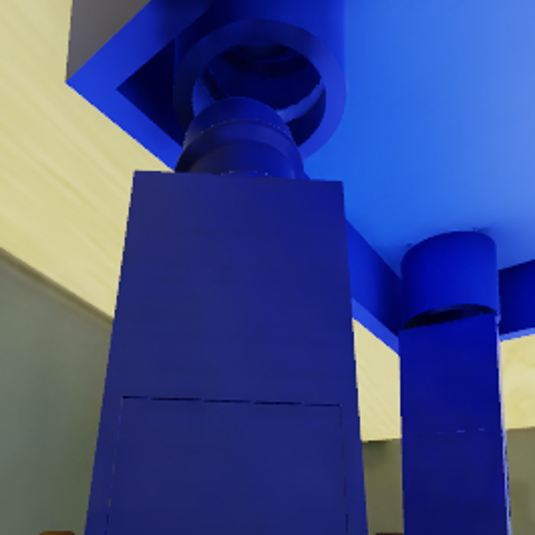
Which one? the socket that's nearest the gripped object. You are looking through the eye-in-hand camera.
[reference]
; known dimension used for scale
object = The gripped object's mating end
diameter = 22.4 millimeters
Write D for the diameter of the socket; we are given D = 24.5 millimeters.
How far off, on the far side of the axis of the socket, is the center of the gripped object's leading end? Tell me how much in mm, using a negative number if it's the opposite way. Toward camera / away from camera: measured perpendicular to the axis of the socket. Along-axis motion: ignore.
1.4
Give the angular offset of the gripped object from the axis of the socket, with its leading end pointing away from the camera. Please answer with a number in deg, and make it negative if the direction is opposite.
13
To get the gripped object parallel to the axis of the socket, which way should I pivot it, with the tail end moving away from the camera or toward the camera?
Away
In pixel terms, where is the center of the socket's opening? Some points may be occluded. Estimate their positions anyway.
[259, 106]
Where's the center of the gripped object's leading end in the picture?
[238, 152]
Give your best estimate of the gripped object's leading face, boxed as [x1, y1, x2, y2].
[183, 94, 293, 199]
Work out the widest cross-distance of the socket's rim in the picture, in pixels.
134 px
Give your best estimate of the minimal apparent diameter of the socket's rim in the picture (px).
116 px
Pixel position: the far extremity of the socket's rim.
[256, 158]
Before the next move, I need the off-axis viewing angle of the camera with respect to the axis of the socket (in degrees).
46 deg
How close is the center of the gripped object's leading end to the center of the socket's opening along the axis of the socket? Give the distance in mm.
8.3 mm
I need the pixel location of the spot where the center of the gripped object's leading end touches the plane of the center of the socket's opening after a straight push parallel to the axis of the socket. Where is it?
[239, 113]
